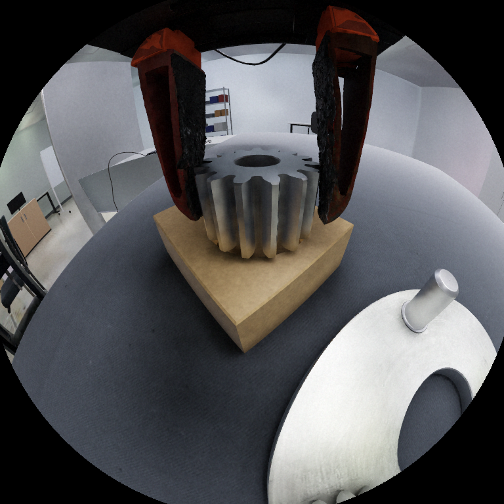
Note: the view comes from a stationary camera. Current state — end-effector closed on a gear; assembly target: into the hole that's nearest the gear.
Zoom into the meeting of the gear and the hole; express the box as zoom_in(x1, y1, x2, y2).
zoom_in(140, 110, 350, 320)
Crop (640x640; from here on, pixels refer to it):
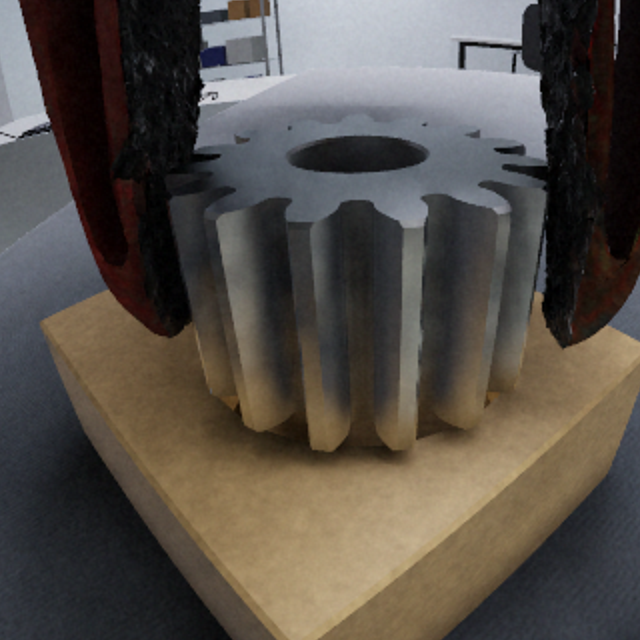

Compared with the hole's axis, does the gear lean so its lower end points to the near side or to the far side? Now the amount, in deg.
Far side, 1°

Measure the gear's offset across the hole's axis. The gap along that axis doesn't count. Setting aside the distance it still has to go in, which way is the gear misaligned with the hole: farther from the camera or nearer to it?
Nearer
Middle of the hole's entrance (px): (360, 339)
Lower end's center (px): (362, 339)
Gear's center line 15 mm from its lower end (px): (359, 235)
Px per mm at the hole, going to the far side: 3.9
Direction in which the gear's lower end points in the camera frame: [0.04, 0.72, 0.70]
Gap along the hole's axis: 2 mm
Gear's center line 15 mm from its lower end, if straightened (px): (358, 234)
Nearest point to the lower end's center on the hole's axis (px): (359, 326)
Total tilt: 1°
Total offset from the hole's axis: 3 mm
